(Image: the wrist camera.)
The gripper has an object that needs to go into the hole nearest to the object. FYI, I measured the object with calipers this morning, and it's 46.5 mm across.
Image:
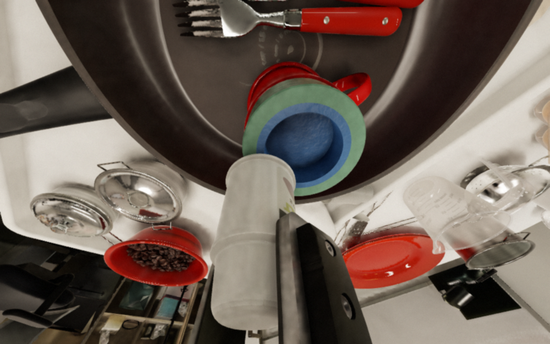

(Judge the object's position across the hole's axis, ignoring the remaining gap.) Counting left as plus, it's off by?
29 mm

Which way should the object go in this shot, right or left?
It should go right.

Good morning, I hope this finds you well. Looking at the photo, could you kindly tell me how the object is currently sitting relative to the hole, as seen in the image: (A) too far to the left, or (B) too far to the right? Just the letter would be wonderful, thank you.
A

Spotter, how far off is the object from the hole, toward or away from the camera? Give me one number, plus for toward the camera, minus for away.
-20 mm

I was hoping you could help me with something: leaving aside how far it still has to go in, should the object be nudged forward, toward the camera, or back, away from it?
forward
